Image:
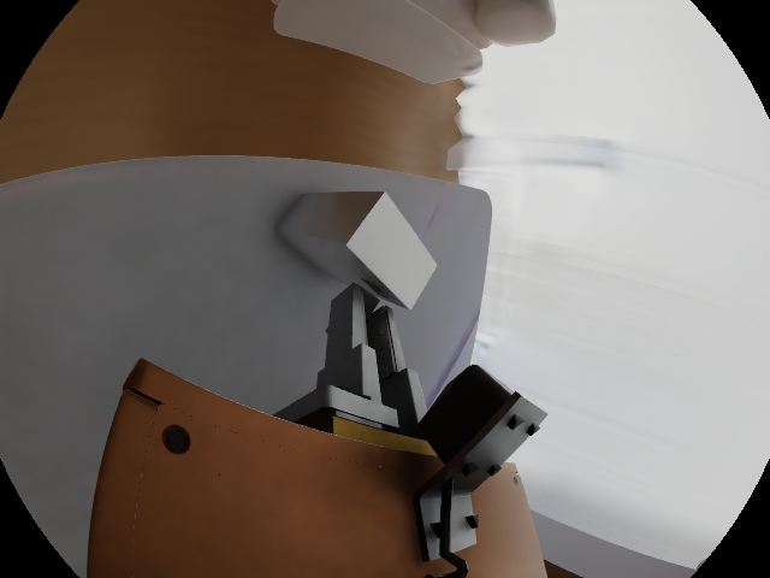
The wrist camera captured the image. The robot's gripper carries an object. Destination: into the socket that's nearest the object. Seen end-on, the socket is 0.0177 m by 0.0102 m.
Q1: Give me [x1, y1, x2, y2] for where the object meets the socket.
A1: [320, 240, 450, 370]
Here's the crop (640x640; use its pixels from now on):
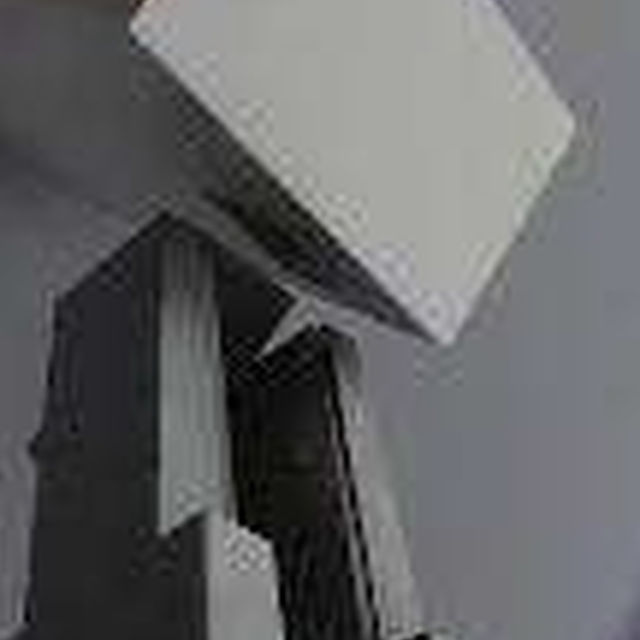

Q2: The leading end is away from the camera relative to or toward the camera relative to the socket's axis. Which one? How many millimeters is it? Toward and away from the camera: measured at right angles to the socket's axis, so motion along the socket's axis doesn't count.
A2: Can't tell exactly from this view: probably between 6.0 mm toward and 7.0 mm away. I'd look again from closer, or from another side.

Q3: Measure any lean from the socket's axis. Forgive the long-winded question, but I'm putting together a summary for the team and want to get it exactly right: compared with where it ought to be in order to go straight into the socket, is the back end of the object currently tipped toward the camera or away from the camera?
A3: Away

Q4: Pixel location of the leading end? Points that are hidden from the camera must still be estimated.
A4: (245, 261)

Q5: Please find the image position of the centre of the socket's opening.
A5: (277, 243)

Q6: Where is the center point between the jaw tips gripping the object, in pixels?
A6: (208, 329)

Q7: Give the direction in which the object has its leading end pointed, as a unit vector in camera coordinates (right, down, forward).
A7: [0.56, -0.83, 0.06]

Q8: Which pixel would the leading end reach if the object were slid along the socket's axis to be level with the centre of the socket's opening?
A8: (264, 231)
